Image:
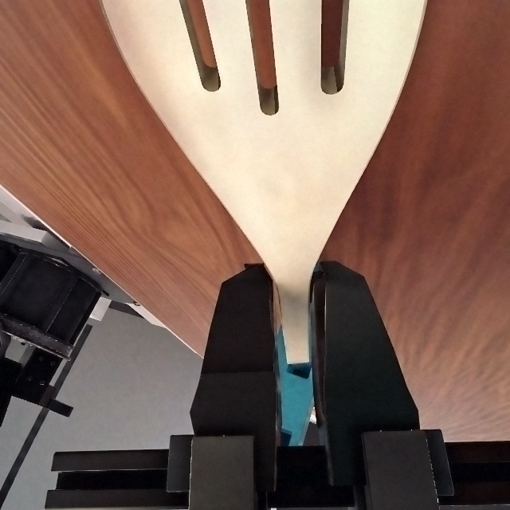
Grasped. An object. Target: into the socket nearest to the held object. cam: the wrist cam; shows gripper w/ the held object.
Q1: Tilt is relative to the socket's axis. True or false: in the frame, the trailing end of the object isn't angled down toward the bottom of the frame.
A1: True
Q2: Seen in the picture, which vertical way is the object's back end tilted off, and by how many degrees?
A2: Up, 2°
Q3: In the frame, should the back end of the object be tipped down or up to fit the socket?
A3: down
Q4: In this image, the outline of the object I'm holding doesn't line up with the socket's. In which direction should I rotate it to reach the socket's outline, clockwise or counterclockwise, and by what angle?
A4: Clockwise, 21°.
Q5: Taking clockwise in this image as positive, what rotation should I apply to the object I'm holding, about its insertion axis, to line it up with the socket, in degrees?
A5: +21°
